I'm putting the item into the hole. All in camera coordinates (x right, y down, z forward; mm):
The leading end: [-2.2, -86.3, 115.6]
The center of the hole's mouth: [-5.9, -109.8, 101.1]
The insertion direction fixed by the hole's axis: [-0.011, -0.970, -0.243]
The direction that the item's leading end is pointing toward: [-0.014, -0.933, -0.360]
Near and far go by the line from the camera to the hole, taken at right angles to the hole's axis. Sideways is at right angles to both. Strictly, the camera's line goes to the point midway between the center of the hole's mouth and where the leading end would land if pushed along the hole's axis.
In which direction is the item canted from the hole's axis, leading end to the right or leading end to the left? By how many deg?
0°

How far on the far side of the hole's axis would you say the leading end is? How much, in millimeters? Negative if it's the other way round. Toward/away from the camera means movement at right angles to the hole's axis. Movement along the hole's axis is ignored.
8.2

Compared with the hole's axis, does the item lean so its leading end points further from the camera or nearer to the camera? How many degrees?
Nearer, 7°

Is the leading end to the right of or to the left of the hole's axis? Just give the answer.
Right
